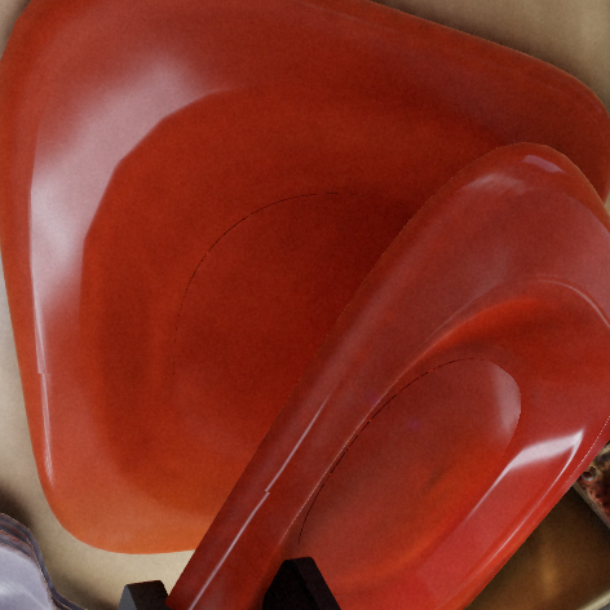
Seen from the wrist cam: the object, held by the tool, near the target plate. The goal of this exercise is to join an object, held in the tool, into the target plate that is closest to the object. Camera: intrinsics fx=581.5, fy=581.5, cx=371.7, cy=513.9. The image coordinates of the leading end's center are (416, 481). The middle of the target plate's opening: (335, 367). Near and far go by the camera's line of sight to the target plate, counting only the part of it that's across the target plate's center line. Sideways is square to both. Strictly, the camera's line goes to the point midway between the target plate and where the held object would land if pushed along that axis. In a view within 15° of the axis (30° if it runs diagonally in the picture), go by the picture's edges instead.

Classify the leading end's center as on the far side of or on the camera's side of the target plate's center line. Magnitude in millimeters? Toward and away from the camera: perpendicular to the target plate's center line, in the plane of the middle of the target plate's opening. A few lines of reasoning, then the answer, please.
Leading end at (416, 481), target plate at (335, 367)
Gap along the axis ≈ 34.6 mm
Pushed straight in, it lands at (365, 406)
Its miss has a component of 49.2 px away from the camera
Scale that way ≈ 2.29 px/mm
Offset = 49.2 / 2.29 = 21.5 mm
So: 21.5 mm to the far side
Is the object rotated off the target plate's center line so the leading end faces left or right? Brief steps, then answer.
Leading end at (416, 481)
10 mm back along its center line: (439, 503)
If it were straight, that would be at (432, 506)
The difference has a component of 7.0 px right
At about 3.57 px/mm, that's 7.0 / 3.57 = 2.0 mm
Its tail end leans asin(2.0 / 10) = 12° that way, so its leading end points left
So: Left
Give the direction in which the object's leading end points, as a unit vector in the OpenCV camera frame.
[-0.61, -0.64, 0.46]
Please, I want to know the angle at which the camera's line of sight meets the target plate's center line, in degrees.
44
